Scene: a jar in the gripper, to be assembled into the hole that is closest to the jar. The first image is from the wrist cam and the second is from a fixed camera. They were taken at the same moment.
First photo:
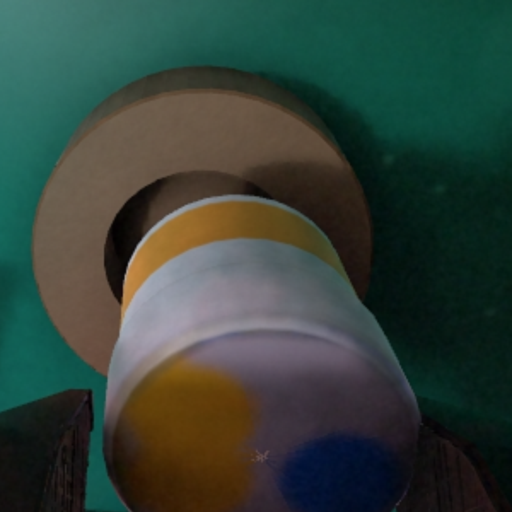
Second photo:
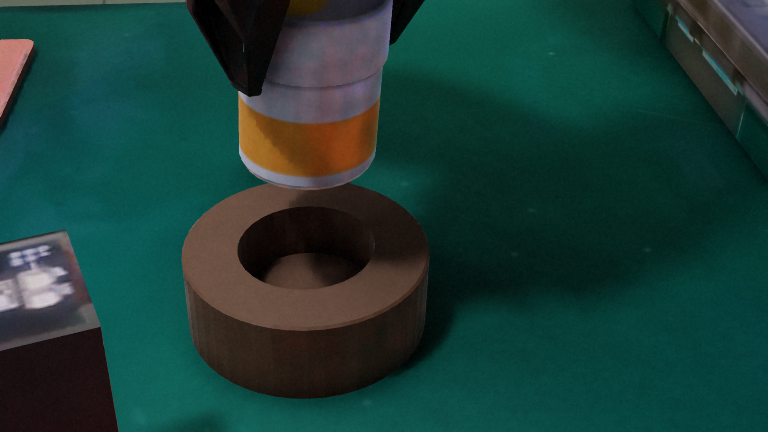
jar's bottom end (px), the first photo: (232, 290)
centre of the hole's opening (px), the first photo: (199, 260)
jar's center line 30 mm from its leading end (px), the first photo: (246, 407)
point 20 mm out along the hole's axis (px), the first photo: (200, 311)
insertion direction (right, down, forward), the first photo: [0.08, -0.40, 0.91]
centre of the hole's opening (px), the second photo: (306, 245)
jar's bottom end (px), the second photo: (307, 153)
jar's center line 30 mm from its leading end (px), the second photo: (310, 33)
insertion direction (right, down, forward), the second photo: [-0.03, 0.81, 0.58]
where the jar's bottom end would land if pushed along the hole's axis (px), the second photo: (309, 230)
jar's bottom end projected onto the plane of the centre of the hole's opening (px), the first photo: (227, 236)

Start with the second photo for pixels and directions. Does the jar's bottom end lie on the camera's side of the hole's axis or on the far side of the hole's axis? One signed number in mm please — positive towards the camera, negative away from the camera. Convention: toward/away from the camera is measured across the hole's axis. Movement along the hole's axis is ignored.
-6.2

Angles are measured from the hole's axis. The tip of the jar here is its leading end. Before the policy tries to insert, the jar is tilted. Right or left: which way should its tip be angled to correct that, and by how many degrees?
Right, 2 degrees

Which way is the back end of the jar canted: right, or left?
It's canted right.

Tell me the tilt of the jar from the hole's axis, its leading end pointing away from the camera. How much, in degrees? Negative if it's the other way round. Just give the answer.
1
